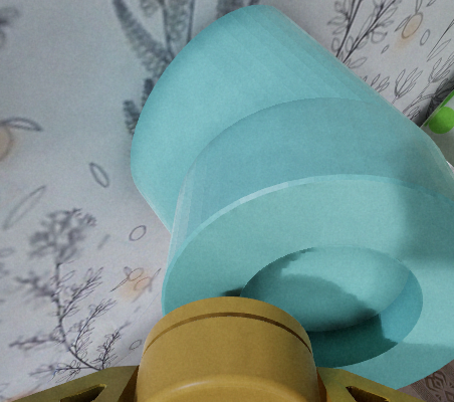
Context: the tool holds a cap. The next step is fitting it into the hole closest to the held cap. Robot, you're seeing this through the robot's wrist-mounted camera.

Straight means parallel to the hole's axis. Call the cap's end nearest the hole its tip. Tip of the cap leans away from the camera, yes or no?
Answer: Yes
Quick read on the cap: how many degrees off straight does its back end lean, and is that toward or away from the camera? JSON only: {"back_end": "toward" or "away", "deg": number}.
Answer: {"back_end": "toward", "deg": 4}
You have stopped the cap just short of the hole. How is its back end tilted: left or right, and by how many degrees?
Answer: Right, 2°
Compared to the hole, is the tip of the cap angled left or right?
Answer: Left.
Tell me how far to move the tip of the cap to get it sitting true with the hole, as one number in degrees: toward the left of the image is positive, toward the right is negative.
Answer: -2°
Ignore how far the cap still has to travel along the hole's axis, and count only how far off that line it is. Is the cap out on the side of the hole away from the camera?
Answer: No
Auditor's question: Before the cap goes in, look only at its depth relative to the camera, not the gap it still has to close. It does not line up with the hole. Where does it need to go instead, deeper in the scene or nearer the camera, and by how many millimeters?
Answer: Deeper in the scene, 1.6 mm
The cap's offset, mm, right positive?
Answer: -19.0 mm
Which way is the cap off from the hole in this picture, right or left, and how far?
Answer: Left, 19.0 mm
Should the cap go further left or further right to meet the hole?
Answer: right
